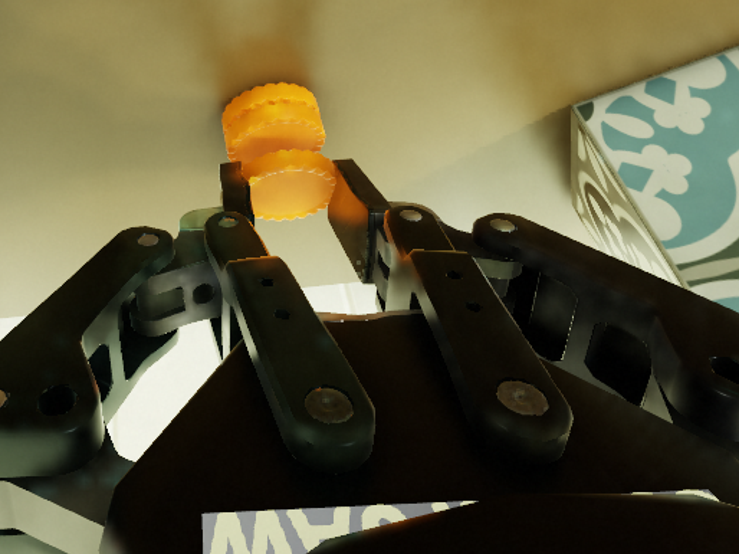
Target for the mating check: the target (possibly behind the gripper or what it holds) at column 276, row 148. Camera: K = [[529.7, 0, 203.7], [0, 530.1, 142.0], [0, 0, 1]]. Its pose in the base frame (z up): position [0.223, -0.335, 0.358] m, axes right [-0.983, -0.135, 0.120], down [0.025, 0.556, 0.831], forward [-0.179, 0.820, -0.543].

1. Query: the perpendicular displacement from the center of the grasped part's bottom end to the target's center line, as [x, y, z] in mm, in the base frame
[1.6, -2.8, 0.0]
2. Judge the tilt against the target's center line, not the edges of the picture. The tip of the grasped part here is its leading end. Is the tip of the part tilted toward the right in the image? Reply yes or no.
yes
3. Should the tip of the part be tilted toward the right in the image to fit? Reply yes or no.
no
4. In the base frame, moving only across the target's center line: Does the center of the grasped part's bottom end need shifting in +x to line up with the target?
yes
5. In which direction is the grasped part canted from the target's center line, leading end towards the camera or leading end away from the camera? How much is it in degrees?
away, 5°
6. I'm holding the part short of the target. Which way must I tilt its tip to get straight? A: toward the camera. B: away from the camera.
A
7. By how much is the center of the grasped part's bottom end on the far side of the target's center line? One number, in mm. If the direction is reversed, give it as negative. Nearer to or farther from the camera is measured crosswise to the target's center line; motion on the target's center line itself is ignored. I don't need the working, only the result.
3.2
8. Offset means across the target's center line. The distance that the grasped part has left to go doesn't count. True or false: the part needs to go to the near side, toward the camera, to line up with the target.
True
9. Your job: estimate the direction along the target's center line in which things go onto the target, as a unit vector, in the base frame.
[0.00, 0.00, -1.00]
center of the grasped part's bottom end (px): x=284, y=178
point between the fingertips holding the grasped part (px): x=284, y=189
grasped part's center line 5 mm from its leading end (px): x=287, y=191
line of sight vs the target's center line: 59°
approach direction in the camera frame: [-0.12, -0.83, 0.54]
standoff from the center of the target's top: 9.5 mm
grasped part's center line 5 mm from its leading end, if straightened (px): x=288, y=192
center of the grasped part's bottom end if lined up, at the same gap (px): x=282, y=173
